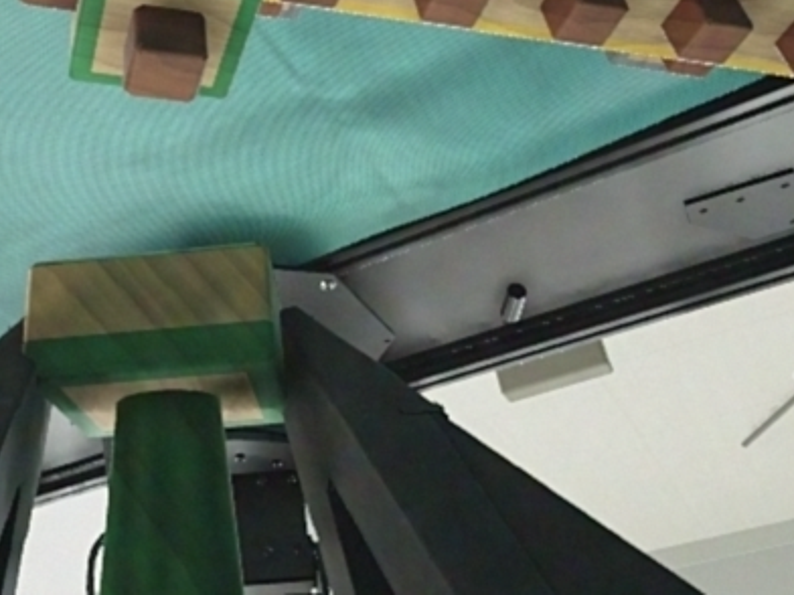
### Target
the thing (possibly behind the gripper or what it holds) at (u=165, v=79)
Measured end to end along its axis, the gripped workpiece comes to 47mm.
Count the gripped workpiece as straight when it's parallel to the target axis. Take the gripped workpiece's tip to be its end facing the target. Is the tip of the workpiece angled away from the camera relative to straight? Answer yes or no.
no

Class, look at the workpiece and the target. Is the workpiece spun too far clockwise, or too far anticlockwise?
anticlockwise

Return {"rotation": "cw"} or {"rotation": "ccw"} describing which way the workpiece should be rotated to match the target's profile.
{"rotation": "cw"}

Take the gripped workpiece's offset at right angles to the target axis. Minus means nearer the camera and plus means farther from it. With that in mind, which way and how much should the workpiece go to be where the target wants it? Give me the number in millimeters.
+2.1 mm

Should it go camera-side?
No.

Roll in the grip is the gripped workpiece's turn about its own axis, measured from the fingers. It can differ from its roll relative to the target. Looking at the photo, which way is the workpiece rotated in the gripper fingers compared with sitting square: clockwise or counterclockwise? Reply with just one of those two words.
counterclockwise

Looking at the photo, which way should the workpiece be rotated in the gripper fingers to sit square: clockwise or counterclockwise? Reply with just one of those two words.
clockwise

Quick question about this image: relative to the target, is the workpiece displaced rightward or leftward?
It's displaced leftward.
